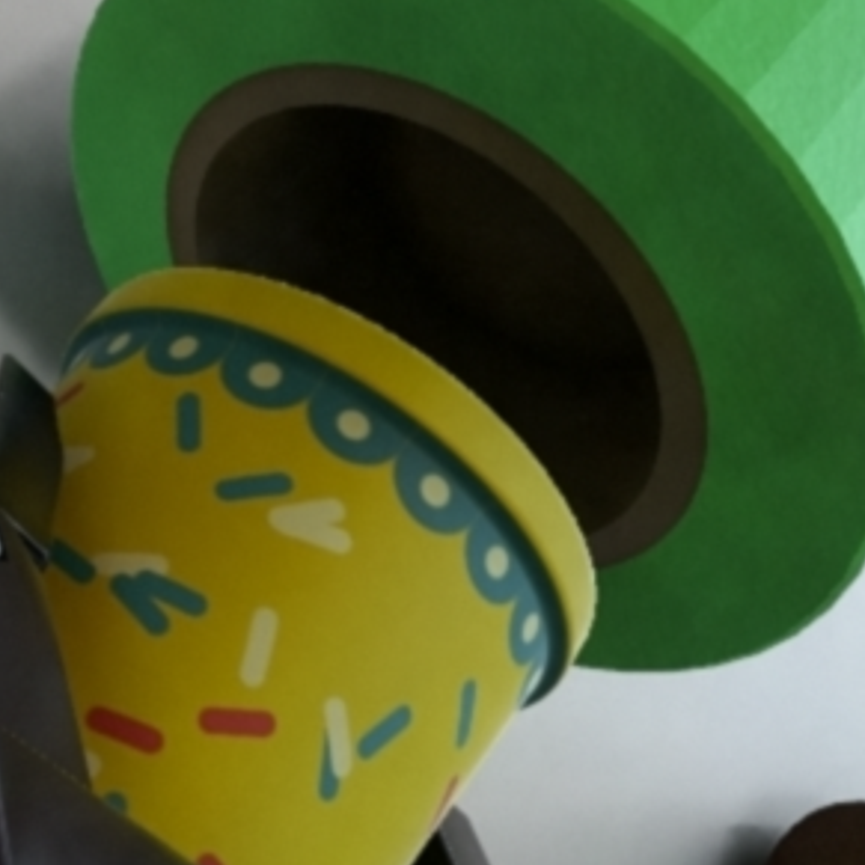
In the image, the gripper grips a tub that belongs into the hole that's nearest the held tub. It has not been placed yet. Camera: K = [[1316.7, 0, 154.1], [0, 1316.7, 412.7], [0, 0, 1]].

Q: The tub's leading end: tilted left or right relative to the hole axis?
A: Left
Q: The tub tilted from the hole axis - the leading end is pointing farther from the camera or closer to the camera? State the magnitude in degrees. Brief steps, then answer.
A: If it were straight, the tub would be seen about 59° from end-on
It's seen about 61° from end-on
Its back end leans 61 - 59 = 2° farther from the camera, so its leading end points closer to the camera
Answer: 2 deg closer
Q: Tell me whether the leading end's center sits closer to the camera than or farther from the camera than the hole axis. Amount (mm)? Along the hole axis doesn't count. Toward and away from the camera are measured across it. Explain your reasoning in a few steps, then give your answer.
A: Leading end at [322, 485], hole at [403, 342]
Gap along the axis ≈ 18.4 mm
Pushed straight in, it lands at [441, 355]
Its miss has a component of 15.6 px closer to the camera
Scale that way ≈ 6.99 px/mm
Offset = 15.6 / 6.99 = 2.2 mm
Answer: 2.2 mm closer
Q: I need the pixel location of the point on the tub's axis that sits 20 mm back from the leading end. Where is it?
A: [187, 672]
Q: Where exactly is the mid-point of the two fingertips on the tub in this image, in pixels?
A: [139, 673]
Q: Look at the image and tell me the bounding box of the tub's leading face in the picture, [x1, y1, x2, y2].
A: [91, 264, 598, 673]
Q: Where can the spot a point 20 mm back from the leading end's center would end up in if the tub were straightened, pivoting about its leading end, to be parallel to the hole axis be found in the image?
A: [168, 653]
